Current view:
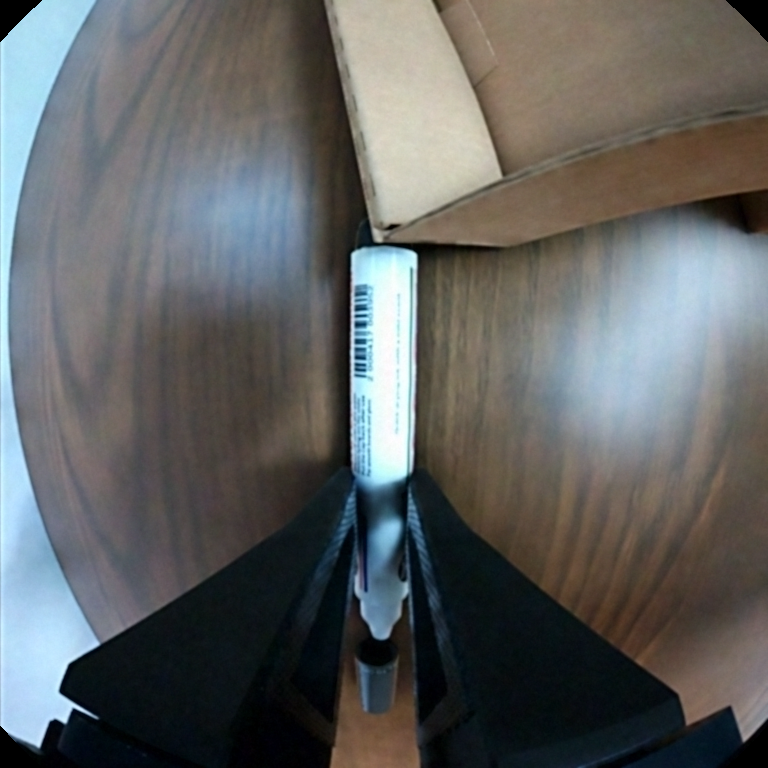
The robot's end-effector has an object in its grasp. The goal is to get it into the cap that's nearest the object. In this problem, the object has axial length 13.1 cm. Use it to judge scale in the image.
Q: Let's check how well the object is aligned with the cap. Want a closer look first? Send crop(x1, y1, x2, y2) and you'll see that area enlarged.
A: crop(320, 590, 420, 690)
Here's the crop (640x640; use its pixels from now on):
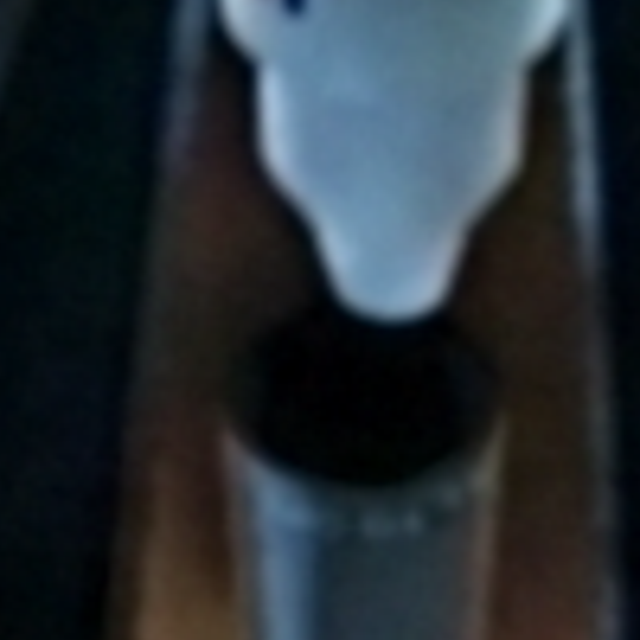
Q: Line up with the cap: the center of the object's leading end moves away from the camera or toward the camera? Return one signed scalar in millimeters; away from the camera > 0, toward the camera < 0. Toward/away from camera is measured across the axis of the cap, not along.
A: 0
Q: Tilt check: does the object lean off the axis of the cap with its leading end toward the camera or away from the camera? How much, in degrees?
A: 1° toward
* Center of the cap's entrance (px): x=362, y=390
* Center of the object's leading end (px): x=390, y=354
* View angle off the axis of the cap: 39°
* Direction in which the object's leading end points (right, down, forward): [-0.01, 0.99, 0.13]
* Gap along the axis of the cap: 4 mm
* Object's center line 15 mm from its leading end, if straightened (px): x=392, y=176
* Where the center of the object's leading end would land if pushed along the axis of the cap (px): x=390, y=397
